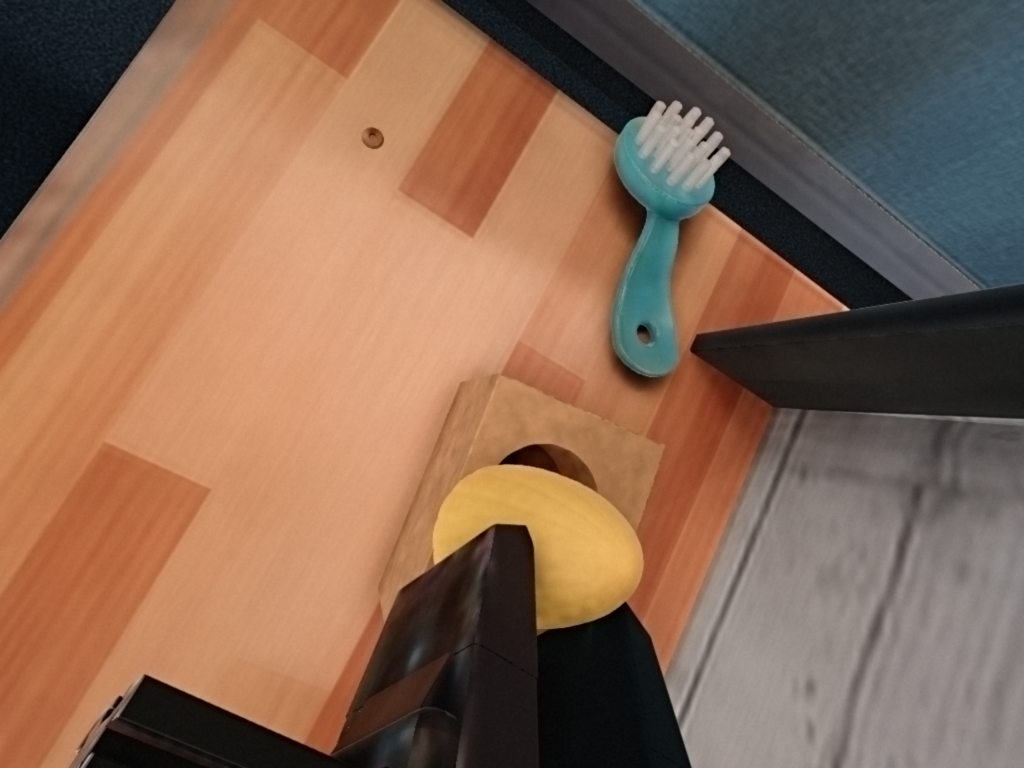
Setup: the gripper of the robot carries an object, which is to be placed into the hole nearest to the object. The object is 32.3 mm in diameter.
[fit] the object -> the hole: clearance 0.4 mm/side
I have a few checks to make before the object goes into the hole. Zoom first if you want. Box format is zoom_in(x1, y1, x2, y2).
zoom_in(230, 150, 740, 660)
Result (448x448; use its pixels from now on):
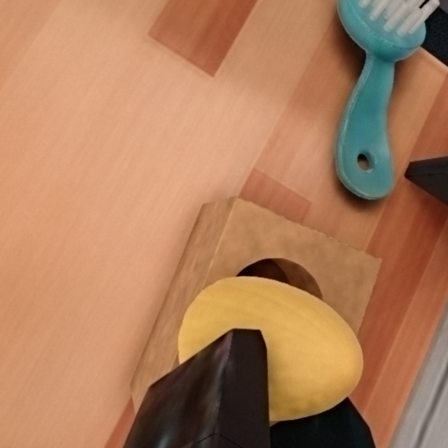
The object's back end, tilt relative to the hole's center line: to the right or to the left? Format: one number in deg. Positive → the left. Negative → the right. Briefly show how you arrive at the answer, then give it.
Leading end at [237, 341]
30 mm back along its center line: [309, 355]
If it were straight, that would be at [282, 378]
The difference has a component of 28.6 px to the right
At about 4.77 px/mm, that's 28.6 / 4.77 = 6.0 mm
Its back end leans asin(6.0 / 30) = 12° that way, so its leading end points to the left
Answer: -12
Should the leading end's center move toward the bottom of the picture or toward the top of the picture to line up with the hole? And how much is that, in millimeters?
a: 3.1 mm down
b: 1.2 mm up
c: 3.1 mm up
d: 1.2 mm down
c
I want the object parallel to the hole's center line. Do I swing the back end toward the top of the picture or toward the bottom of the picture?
Down
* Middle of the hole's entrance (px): [274, 313]
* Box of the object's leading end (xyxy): [177, 276, 291, 409]
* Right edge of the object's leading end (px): [291, 335]
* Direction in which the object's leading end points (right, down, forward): [-0.49, 0.16, 0.86]
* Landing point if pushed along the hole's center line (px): [221, 327]
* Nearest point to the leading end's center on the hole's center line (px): [296, 325]
